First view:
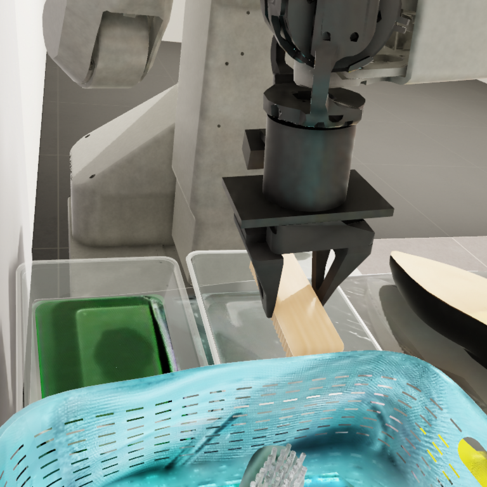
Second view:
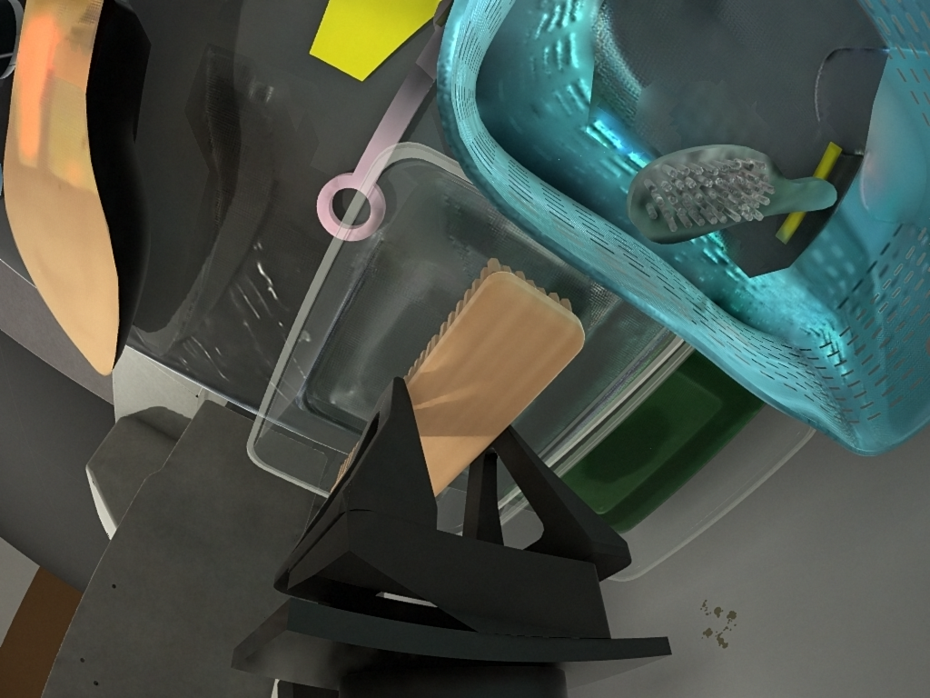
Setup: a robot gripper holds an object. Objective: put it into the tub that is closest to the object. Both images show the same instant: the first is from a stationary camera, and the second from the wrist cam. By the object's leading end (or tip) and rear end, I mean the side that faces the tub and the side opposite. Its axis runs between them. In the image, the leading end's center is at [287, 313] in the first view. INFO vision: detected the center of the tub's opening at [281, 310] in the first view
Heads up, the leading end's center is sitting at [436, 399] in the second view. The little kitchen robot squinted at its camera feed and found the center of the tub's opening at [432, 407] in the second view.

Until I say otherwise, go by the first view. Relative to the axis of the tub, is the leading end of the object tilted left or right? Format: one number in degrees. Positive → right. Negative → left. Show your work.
Leading end at [287, 313]
20 mm back along its center line: [292, 293]
If it were straight, that would be at [292, 293]
The difference has a component of 0.6 px right
At about 1.28 px/mm, that's 0.6 / 1.28 = 0.5 mm
Its rear end leans asin(0.5 / 20) = 1° that way, so its leading end points left
Final answer: -1
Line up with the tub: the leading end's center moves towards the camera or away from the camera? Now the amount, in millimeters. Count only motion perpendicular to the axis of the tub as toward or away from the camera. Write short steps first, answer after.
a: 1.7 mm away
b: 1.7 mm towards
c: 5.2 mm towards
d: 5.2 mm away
The first view: leading end at [287, 313], tub at [281, 310]
The second view: leading end at [436, 399], tub at [432, 407]
Let g be the gap along the axis, d the offset away from the first view's camera, and s the offset to the right in the first view
s ≈ 4.8 mm
In the first view it looks -1.1 mm out along the axis: 0.8 g + 0.6 d = -1.1
In the second view it looks 0.9 mm across the axis (right is positive): -0.77 d - 0.64 s = 0.9
Solving: g = 2.5 mm, d = -5.2 mm
Final answer: d
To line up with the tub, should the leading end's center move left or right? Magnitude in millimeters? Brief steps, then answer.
Leading end at [287, 313], tub at [281, 310]
Gap along the axis ≈ 2.6 mm
Pushed straight in, it lands at [286, 315]
Its miss has a component of 5.9 px right
Scale that way ≈ 1.24 px/mm
Offset = 5.9 / 1.24 = 4.8 mm
Final answer: left, 4.8 mm
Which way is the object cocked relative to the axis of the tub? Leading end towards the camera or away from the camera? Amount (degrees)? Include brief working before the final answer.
If it were straight, the object would be seen about 53° from end-on
It's seen about 53° from end-on
Its rear end leans 53 - 53 = 0°
Final answer: 0°
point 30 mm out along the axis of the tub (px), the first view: [289, 280]
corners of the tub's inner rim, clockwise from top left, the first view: [187, 251], [314, 250], [405, 389], [231, 404]
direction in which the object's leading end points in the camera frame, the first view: [-0.17, 0.85, 0.51]
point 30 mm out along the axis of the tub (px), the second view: [425, 461]
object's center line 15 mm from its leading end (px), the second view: [432, 424]
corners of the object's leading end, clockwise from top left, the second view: [495, 250], [572, 301], [398, 493], [339, 466]
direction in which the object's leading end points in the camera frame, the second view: [0.05, -0.55, 0.83]
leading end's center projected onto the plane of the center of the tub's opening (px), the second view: [436, 395]
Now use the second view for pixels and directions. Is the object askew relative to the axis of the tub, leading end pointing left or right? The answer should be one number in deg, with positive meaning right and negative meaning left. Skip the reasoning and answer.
+1
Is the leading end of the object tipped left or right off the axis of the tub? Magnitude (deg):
right, 1°
